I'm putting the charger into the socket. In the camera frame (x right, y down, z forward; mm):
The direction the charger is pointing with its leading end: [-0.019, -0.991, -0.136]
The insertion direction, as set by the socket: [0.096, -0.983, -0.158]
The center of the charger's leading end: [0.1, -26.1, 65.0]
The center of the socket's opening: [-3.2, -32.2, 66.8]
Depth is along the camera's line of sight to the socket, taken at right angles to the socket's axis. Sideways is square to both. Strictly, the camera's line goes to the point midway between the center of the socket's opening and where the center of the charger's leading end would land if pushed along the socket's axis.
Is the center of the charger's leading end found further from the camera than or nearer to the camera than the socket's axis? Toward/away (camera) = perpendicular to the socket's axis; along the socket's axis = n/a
nearer
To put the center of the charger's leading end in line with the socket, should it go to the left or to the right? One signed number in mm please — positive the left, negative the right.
3.7
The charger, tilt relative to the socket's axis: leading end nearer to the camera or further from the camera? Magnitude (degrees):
further, 1.7°
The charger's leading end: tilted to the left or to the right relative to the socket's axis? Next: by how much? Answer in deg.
left, 6.5°
